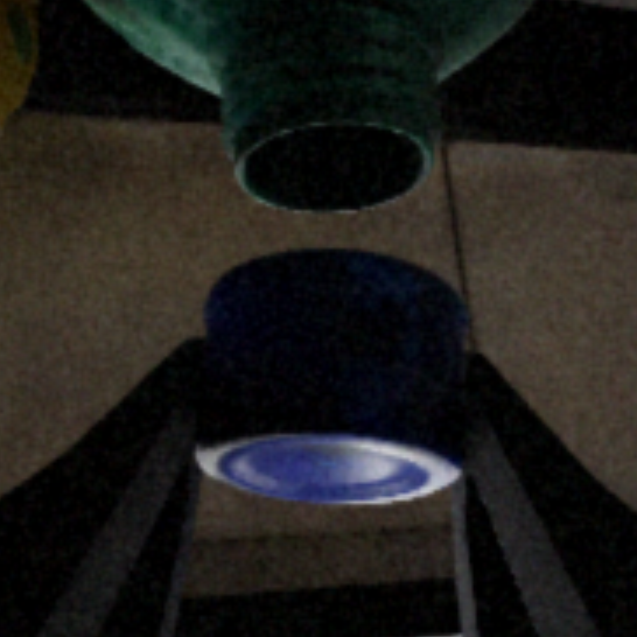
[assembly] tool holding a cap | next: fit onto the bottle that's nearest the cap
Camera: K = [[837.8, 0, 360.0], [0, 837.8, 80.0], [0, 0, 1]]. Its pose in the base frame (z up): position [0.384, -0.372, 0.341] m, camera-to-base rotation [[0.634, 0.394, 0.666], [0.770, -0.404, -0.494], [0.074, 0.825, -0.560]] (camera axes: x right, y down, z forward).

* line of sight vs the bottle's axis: 62°
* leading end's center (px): [337, 309]
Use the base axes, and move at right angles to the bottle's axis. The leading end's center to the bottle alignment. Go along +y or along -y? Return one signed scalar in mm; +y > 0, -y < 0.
6
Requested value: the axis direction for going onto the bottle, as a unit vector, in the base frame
[0.00, 0.00, -1.00]
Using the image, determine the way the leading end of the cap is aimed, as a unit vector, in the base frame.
[0.14, 0.02, -0.99]
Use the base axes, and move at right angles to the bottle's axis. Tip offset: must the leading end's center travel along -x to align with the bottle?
yes
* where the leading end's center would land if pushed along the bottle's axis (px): [330, 199]
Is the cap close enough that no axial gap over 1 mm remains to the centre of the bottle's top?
no
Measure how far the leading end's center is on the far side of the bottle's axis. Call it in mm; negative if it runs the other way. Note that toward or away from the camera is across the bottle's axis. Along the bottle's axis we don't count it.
9
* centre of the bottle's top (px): [335, 171]
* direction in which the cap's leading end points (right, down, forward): [0.03, -0.77, 0.64]
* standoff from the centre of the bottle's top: 16 mm
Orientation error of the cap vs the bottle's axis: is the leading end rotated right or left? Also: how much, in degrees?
6° right
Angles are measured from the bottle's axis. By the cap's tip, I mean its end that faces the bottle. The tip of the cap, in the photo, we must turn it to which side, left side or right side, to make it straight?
left
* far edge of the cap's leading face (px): [339, 359]
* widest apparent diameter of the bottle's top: 201 px
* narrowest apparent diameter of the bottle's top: 95 px
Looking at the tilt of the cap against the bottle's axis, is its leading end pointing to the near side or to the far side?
far side
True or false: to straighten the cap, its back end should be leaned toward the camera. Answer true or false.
false
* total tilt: 8°
